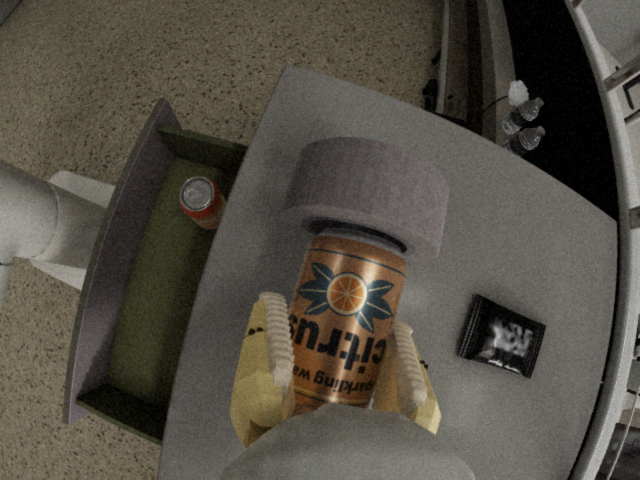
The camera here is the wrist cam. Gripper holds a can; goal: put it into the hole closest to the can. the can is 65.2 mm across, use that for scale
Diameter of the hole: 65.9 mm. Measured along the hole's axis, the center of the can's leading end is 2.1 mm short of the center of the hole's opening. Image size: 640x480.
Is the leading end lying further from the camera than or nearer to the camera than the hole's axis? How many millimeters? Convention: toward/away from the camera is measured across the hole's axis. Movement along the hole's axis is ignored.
Unclear from this view: probably between 14 mm nearer and 2 mm nearer. I'd look again from closer, or from another side.
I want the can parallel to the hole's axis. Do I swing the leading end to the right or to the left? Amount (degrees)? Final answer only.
0°
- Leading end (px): (361, 241)
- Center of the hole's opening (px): (357, 239)
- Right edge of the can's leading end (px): (401, 252)
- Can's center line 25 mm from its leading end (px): (351, 279)
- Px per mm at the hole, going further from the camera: 0.4
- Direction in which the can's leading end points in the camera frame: [0.27, -0.94, 0.19]
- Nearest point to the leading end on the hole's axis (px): (356, 242)
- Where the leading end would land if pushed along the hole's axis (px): (362, 238)
